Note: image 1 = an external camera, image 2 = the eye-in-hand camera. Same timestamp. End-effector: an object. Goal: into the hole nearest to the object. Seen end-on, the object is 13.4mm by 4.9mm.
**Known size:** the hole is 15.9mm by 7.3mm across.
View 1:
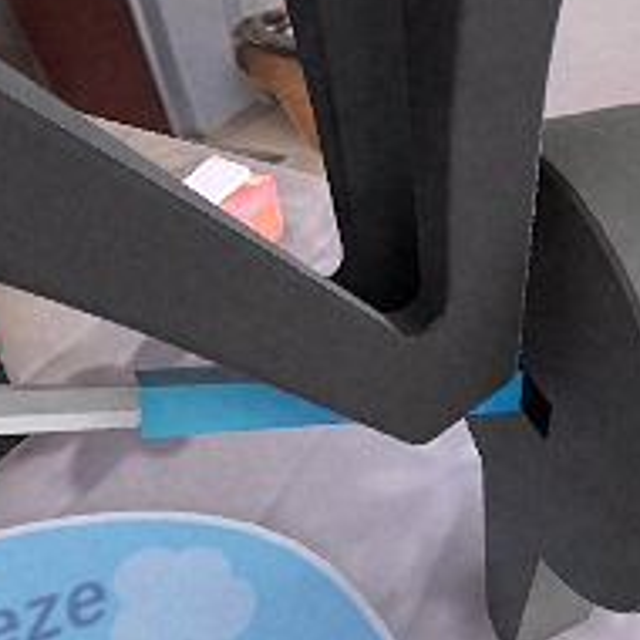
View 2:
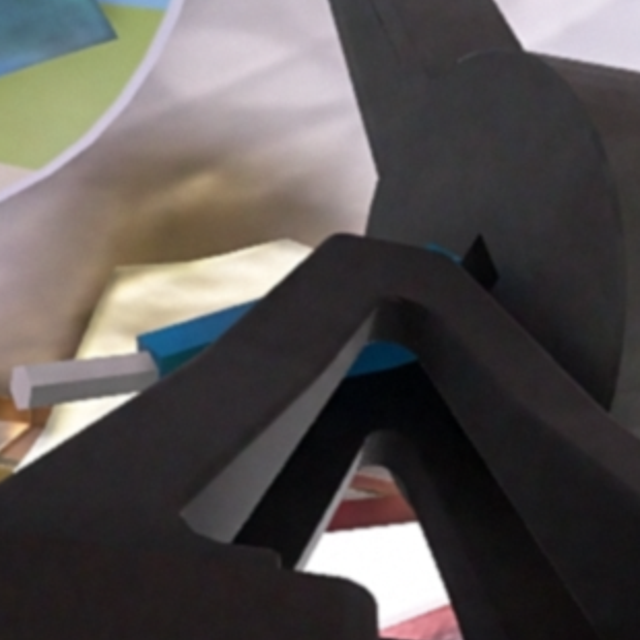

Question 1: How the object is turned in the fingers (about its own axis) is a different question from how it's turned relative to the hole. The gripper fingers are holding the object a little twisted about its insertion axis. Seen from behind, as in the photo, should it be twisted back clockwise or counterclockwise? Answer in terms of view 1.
Clockwise

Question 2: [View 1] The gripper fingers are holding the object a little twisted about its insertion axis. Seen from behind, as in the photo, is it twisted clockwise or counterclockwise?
Counterclockwise

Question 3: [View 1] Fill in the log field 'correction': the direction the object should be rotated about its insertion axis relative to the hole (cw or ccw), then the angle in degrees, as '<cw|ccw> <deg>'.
cw 27

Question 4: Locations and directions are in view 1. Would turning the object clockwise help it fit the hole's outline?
Yes.

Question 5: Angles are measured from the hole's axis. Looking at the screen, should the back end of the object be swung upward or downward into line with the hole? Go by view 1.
downward

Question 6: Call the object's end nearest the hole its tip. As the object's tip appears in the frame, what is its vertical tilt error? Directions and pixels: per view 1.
Tip tilted down

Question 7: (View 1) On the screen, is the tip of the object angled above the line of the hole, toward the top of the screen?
No

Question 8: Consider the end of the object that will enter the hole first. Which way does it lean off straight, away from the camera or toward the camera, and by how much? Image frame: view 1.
Away from the camera, 12°

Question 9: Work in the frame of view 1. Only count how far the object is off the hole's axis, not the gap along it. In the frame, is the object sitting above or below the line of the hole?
Above

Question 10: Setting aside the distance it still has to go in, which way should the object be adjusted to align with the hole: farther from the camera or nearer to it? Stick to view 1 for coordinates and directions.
Farther

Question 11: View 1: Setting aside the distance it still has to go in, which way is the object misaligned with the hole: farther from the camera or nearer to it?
Nearer
